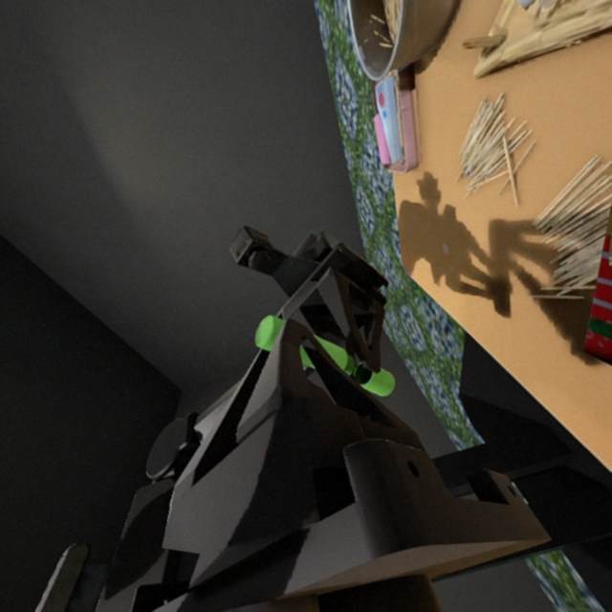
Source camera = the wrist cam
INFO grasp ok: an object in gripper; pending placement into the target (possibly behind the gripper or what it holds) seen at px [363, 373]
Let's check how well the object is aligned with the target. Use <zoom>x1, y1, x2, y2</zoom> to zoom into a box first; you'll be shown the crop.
<zoom>300, 310, 400, 410</zoom>
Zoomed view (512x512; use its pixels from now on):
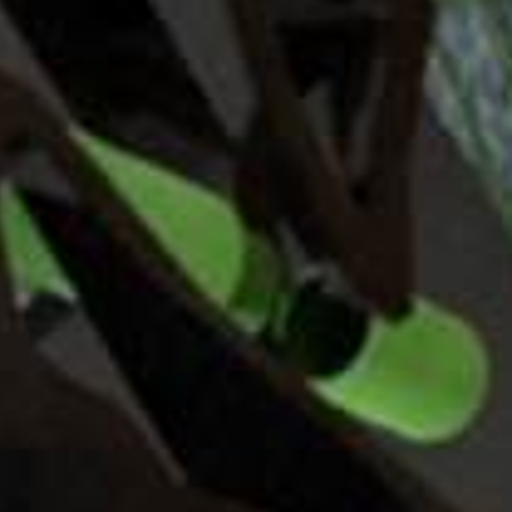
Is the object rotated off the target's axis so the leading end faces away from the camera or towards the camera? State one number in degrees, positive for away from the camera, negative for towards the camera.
+4
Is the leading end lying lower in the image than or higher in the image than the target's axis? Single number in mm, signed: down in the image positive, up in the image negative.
+0.4
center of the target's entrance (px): (325, 324)
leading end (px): (239, 286)
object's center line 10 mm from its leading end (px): (189, 264)
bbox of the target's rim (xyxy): [282, 270, 372, 381]
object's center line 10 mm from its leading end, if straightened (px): (187, 260)
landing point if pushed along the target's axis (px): (323, 327)
